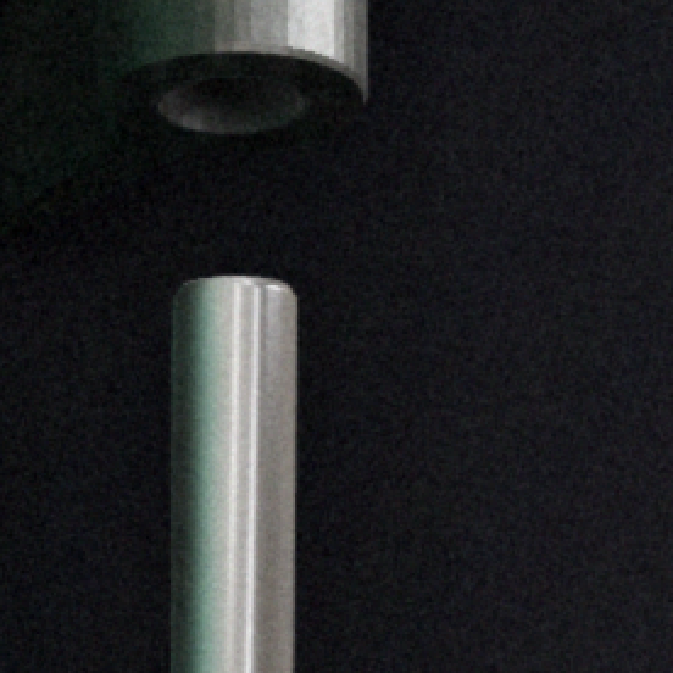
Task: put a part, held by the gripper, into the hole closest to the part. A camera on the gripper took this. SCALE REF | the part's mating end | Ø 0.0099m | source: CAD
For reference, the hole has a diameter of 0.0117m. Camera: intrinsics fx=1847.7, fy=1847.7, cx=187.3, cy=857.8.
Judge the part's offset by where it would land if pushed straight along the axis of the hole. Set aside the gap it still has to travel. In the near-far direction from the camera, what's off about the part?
It's too near the camera.

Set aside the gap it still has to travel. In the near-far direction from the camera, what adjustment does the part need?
Move it farther from the camera.

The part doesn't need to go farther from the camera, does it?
Yes, it does.

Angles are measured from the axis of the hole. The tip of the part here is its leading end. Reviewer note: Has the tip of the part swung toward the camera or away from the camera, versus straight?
The tip has swung 4° toward the camera.

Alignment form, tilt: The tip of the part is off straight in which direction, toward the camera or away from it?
The tip is off straight by 4° toward the camera.
